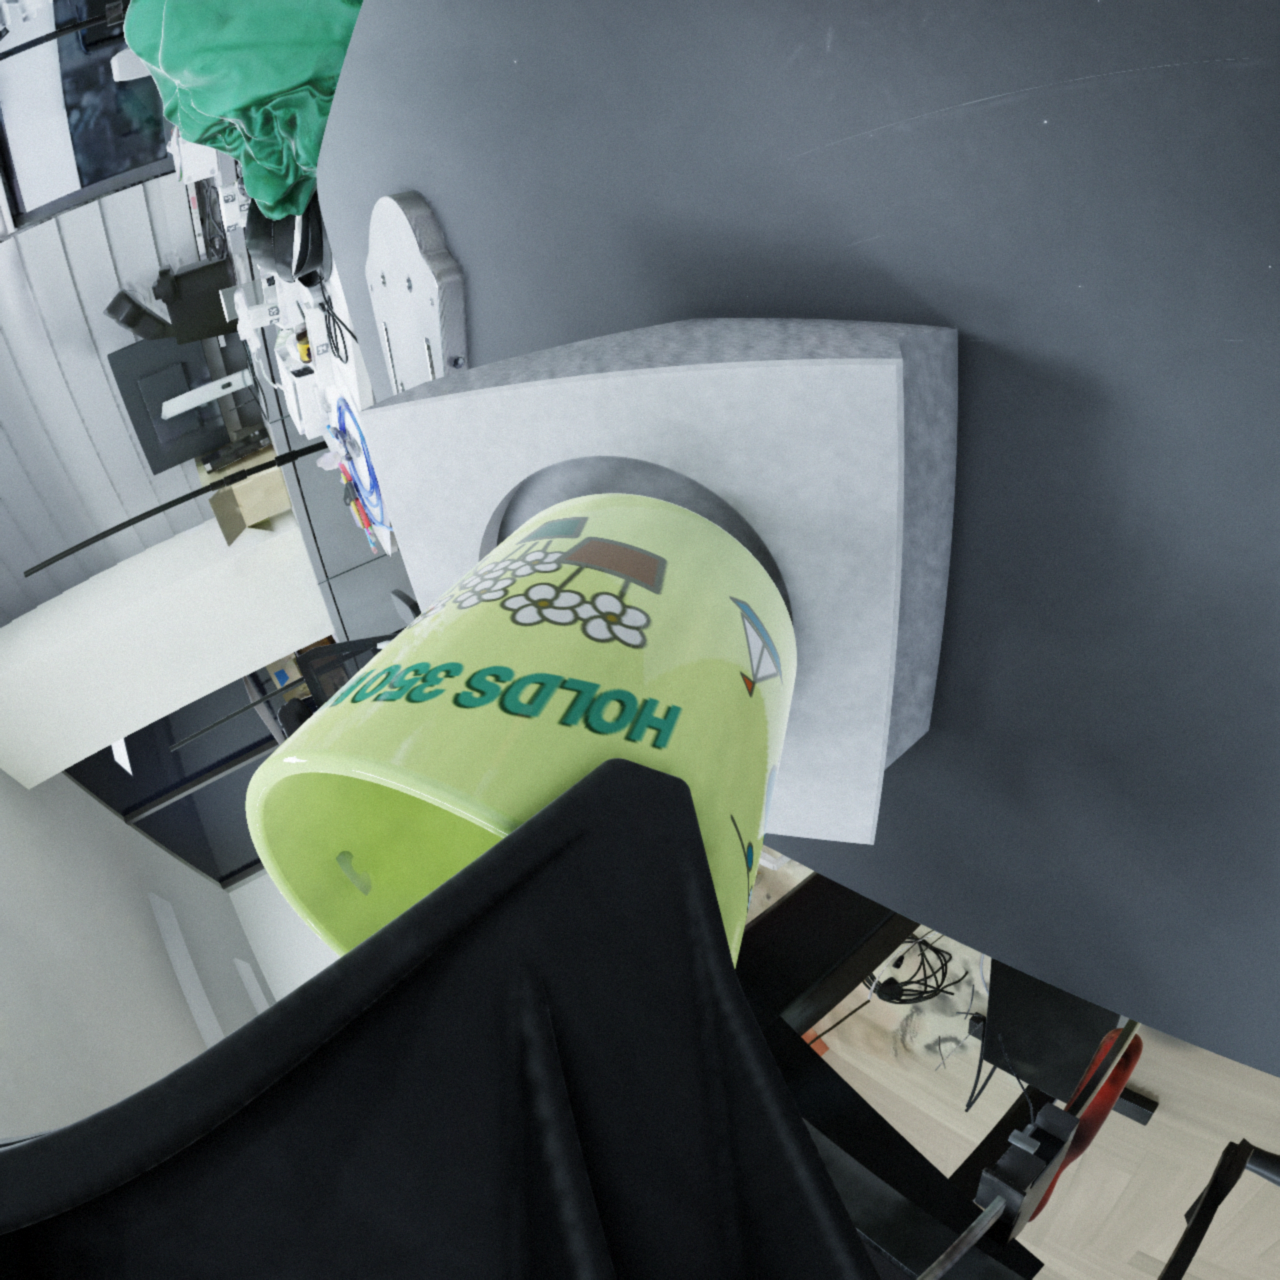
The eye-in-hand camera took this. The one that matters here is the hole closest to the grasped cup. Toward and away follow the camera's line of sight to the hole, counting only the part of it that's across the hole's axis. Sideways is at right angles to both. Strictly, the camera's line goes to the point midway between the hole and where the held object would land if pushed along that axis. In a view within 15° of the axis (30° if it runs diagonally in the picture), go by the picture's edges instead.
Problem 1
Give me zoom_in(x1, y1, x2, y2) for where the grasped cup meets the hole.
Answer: zoom_in(240, 270, 960, 990)
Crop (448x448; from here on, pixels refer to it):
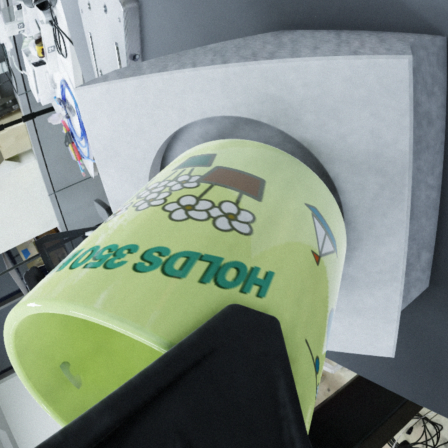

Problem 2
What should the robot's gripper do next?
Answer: Swing the grasped cup's tail end 3.0° away from the camera, pivoting on its leading end. Shift the grasped cup 6.2 mm left. Then push it straight in.
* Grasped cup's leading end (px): (245,233)
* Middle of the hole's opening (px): (239,216)
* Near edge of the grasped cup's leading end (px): (295,156)
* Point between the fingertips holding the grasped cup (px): (239,321)
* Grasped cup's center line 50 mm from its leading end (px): (199,314)
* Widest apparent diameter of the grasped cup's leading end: 198 px
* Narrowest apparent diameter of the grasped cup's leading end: 159 px
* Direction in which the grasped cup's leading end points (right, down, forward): [0.29, -0.52, 0.80]
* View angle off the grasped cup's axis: 37.3°
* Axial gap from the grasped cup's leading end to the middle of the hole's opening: 6.1 mm
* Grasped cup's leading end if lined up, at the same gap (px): (233,223)
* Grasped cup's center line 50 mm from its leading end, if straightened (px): (194,317)
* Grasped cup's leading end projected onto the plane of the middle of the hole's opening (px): (250,225)
